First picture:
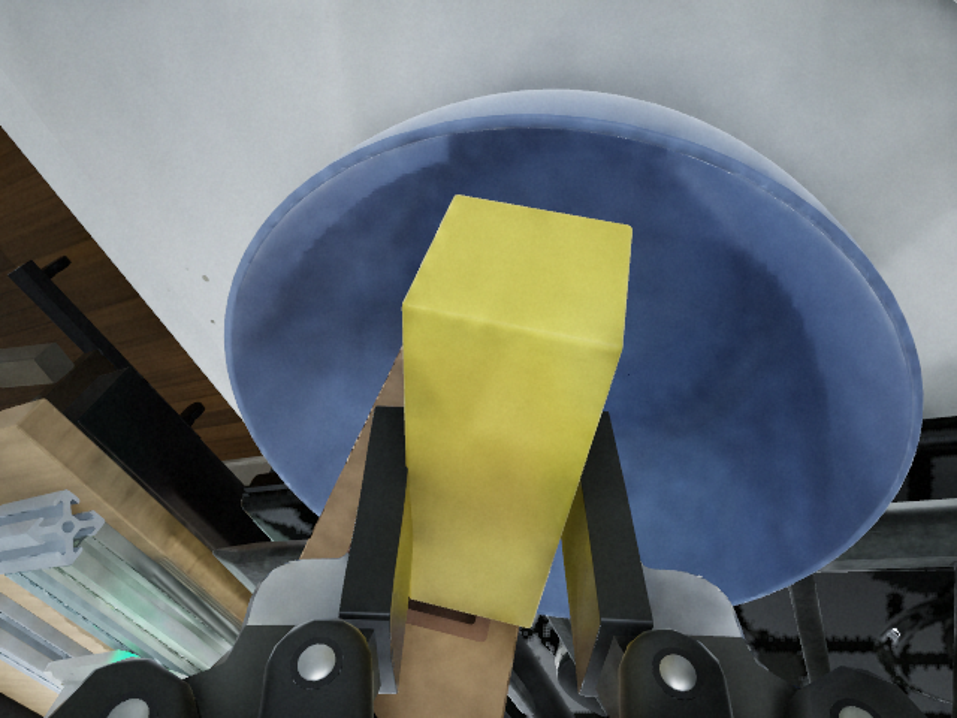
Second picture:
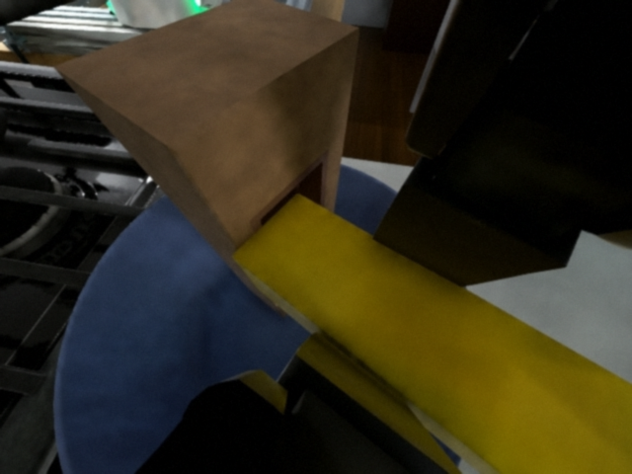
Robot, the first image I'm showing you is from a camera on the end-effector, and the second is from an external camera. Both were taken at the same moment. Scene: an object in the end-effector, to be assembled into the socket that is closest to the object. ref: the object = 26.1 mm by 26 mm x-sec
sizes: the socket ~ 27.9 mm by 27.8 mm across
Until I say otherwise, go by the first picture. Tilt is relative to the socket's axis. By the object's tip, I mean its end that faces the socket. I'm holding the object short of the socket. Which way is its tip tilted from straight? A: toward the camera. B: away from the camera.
B
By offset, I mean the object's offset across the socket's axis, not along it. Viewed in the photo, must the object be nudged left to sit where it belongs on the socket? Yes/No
Yes
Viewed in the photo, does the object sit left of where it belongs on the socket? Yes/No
No
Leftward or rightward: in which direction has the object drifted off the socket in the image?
Rightward
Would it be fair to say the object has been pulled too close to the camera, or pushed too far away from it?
pulled
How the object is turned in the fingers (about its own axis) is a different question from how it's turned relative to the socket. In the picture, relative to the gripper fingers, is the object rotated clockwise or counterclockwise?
It's rotated clockwise.
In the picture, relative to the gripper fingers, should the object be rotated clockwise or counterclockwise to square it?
It should be rotated counterclockwise.
